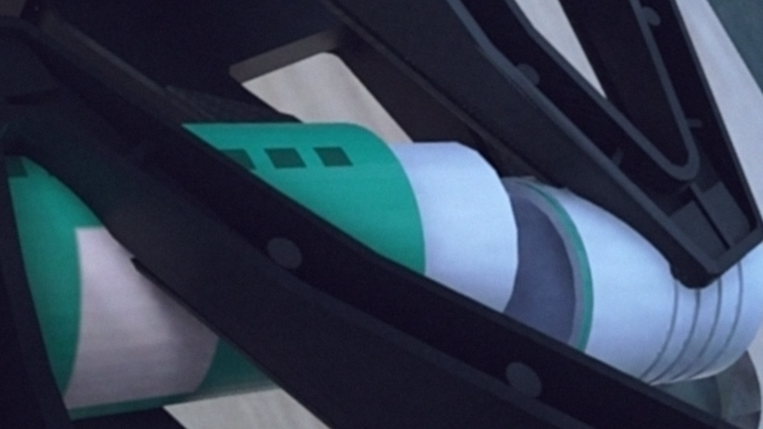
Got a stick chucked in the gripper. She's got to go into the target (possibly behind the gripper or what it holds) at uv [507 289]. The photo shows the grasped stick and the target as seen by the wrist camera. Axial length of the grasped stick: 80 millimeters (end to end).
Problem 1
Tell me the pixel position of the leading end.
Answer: [448, 242]
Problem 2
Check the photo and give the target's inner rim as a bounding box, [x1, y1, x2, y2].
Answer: [447, 193, 575, 386]
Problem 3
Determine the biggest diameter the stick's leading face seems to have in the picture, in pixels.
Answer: 200
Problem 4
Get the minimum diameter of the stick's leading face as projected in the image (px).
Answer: 127
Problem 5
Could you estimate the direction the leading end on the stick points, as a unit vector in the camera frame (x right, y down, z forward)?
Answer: [0.84, -0.02, 0.54]
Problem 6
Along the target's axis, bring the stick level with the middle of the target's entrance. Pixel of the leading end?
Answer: [560, 235]
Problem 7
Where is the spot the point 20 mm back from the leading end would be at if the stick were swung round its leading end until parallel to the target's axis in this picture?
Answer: [277, 251]
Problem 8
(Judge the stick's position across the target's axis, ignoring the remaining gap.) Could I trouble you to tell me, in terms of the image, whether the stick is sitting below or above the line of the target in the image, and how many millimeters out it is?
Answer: Above, 5.3 mm
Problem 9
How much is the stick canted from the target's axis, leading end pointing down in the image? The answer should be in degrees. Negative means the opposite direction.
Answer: -1
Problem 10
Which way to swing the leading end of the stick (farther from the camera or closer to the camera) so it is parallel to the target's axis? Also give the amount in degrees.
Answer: 1° closer
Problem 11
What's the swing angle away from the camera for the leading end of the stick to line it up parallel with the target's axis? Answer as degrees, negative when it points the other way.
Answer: -1
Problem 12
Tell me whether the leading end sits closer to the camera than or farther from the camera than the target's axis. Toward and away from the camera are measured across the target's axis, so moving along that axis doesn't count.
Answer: closer
